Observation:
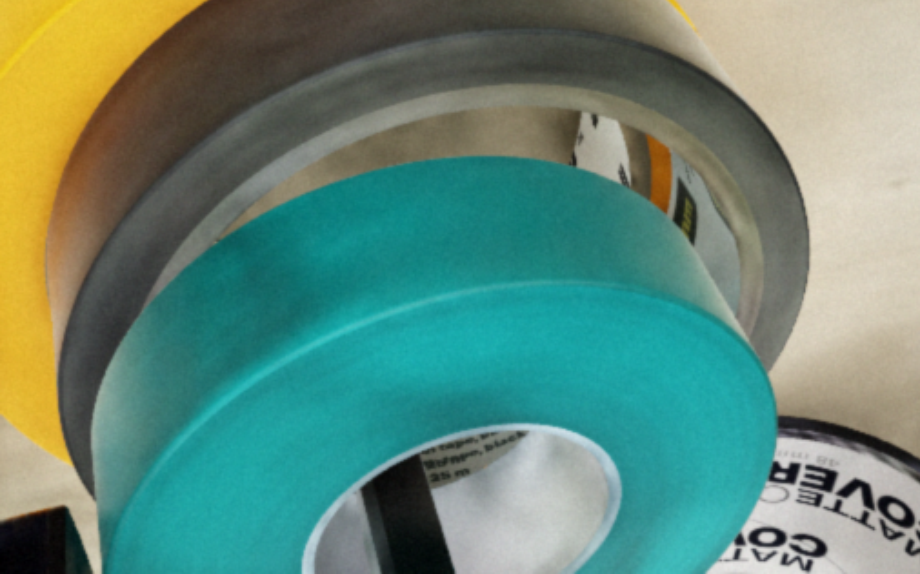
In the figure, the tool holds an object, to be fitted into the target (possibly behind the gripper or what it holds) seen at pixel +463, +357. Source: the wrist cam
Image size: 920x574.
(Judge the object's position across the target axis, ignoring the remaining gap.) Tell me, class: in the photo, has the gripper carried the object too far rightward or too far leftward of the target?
It has carried it too far leftward.
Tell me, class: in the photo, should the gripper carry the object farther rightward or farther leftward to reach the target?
It should carry it farther rightward.
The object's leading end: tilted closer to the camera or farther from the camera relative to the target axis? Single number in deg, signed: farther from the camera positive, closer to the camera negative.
-0.1
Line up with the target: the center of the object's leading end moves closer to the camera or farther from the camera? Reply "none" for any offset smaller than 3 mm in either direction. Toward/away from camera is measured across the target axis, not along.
farther
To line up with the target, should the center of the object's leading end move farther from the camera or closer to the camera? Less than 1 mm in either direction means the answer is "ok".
farther
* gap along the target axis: 7.8 mm
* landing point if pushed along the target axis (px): (406, 355)
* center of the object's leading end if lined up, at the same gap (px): (481, 402)
